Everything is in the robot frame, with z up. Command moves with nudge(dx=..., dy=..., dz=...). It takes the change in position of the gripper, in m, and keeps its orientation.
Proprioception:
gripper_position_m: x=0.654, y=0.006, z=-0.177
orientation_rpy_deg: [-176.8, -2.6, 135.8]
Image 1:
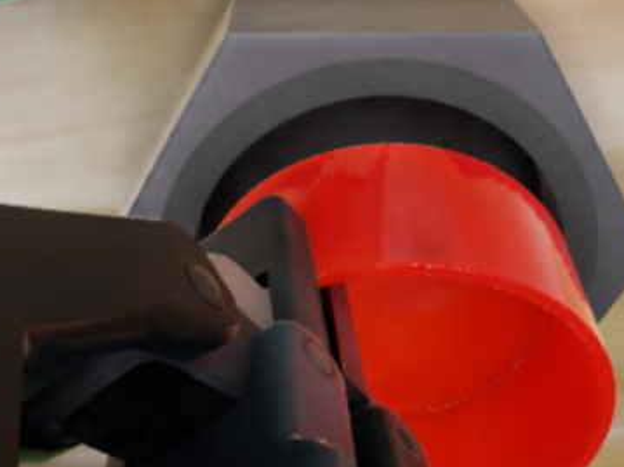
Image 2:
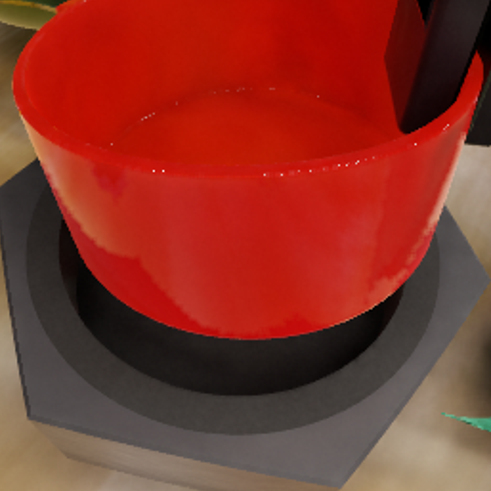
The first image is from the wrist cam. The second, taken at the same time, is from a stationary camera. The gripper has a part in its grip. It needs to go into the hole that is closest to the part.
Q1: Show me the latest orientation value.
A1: [-176.8, -2.6, 135.8]
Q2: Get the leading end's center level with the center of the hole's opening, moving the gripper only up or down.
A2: nudge(dx=0.000, dy=0.000, dz=-0.014)
